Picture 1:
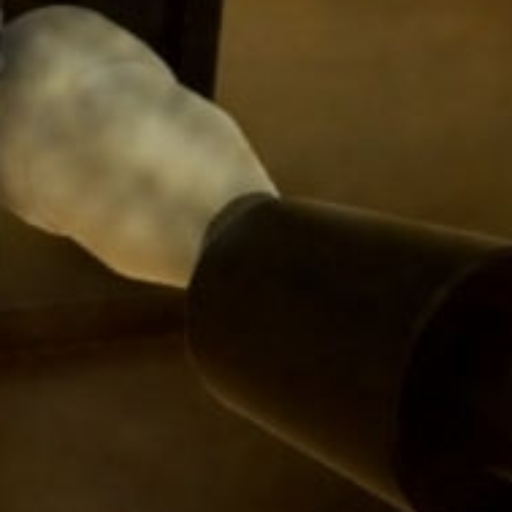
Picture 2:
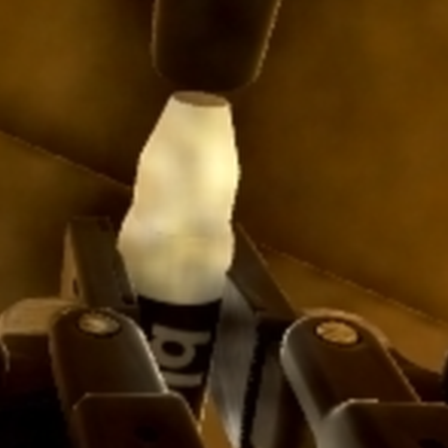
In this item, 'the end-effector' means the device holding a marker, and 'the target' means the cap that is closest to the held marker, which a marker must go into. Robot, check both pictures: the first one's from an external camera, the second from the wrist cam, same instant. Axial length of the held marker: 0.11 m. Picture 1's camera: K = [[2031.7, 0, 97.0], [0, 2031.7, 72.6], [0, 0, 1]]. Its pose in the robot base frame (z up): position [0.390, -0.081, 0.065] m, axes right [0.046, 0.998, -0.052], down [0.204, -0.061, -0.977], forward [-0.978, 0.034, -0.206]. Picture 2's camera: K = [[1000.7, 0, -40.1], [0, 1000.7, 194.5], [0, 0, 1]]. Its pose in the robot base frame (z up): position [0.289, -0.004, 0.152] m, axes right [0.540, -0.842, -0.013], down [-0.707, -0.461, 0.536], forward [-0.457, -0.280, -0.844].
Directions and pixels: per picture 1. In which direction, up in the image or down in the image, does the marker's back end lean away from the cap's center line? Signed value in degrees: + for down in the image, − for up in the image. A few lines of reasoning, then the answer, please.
Leading end at (245, 244)
30 mm back along its center line: (37, 99)
If it were straight, that would be at (25, 166)
The difference has a component of 66.3 px up in the image
At about 12.09 px/mm, that's 66.3 / 12.09 = 5.5 mm
Its back end leans asin(5.5 / 30) = 11° that way, so its leading end points down in the image
Final answer: -11
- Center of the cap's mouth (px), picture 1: (271, 303)
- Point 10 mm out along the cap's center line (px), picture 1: (187, 271)
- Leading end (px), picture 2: (200, 99)
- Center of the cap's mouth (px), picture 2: (204, 66)
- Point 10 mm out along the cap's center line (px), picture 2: (193, 127)
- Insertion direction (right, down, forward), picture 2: [0.03, -0.84, -0.54]
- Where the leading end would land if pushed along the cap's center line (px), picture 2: (204, 76)
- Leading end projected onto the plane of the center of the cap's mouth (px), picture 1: (277, 255)
